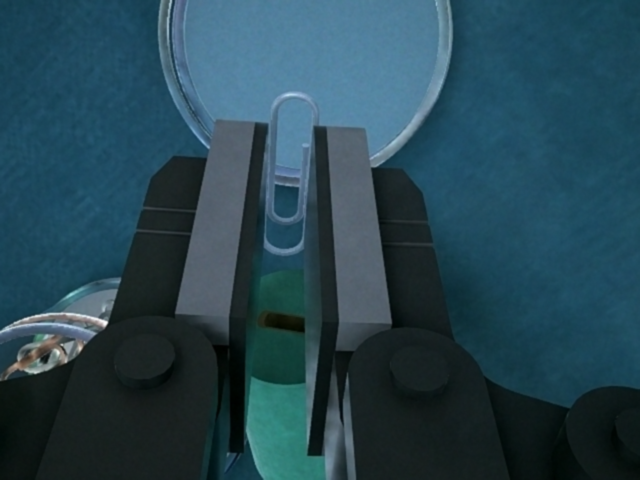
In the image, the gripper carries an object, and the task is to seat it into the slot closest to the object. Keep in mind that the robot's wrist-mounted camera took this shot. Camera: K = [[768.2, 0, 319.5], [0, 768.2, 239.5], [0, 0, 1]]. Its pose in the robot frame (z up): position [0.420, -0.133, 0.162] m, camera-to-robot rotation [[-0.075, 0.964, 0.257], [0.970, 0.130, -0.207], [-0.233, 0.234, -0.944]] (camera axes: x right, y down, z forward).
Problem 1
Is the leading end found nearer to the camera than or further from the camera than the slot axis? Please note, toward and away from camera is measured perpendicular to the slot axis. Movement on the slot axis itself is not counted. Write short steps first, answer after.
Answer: Leading end at (282, 254), slot at (292, 323)
Gap along the axis ≈ 11.8 mm
Pushed straight in, it lands at (290, 302)
Its miss has a component of 20.7 px further from the camera
Scale that way ≈ 4.97 px/mm
Offset = 20.7 / 4.97 = 4.2 mm
Answer: Further
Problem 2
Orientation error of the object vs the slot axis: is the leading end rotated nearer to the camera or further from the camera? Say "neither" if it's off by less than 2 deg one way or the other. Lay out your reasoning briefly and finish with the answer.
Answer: If it were straight, the object would be seen about 42° from end-on
It's seen about 48° from end-on
Its rear end leans 48 - 42 = 6° further from the camera, so its leading end points nearer to the camera
Answer: Nearer
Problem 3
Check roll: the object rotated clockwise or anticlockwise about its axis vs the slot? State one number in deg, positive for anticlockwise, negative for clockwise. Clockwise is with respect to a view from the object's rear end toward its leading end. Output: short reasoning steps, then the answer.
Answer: Across its leading end, its midline runs from (263, 253) to (302, 255)
Matched to the slot, that would run from (264, 250) to (301, 258)
So it's rolled about 13° anticlockwise
Answer: 13
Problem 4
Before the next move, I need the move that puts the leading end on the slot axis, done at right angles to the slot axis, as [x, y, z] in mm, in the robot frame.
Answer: [2.2, 1.4, 3.3]
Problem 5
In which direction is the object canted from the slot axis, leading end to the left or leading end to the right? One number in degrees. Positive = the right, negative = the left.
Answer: -9
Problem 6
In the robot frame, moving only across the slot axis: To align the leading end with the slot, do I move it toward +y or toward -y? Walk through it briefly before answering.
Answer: Move to the right ≈ -0.2 mm, along [-0.21, 0.93, -0.31]
Move further from the camera ≈ -4.2 mm, along [-0.51, -0.38, -0.77]
y: -0.2 × 0.93 + -4.2 × -0.38 = 1.4 mm
Answer: +y
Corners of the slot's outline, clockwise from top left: (267, 312), (322, 320), (318, 334), (262, 325)
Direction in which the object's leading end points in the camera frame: [-0.07, 0.75, 0.65]
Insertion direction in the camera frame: [0.07, 0.68, 0.73]
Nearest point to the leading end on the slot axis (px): (285, 275)
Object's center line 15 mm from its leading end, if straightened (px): (271, 182)
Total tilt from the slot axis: 10 deg
